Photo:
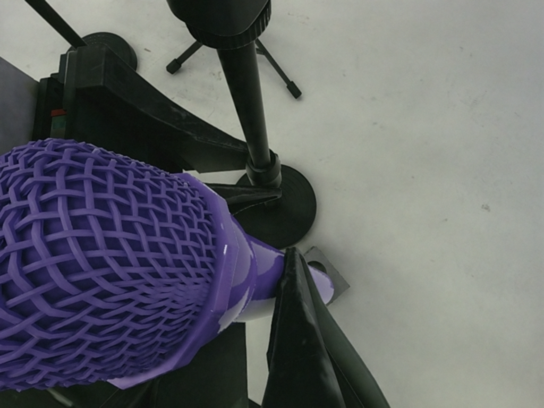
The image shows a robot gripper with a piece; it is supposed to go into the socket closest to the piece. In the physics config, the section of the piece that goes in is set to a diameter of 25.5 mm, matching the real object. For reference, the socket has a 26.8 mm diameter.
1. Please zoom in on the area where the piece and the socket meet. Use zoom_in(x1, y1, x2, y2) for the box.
zoom_in(250, 220, 350, 320)
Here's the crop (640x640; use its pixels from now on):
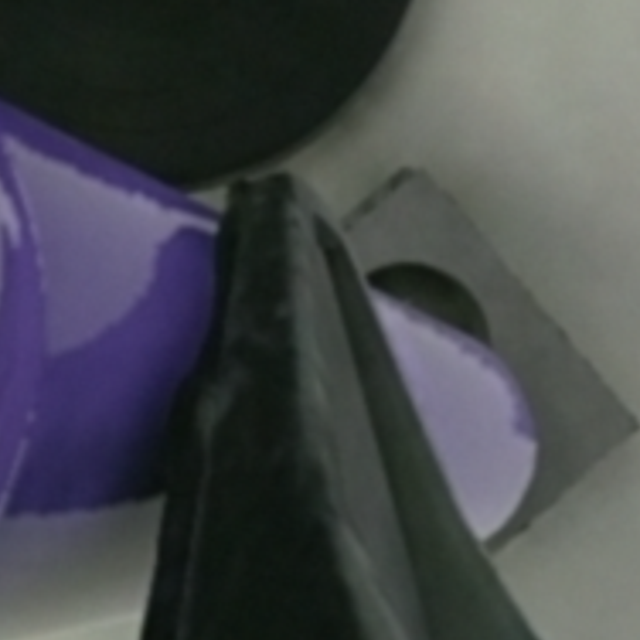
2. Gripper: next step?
Tilt the piece's rear end 21° right and 9° down in the image, pivoting on its leading end. Move the piece 5 mm left and 14 mm up in the image. Then push it straight in.
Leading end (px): (455,440)
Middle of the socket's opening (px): (411,344)
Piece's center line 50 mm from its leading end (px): (370,428)
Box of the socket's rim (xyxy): [331, 262, 491, 427]
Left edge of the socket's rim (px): (330,343)
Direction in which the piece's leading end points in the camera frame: [0.40, 0.35, 0.85]
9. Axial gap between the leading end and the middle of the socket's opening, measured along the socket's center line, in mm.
Can't tell exactly from nearly end-on: probably 0 to 24 mm. A look from the side would settle it.
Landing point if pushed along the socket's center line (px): (444,429)
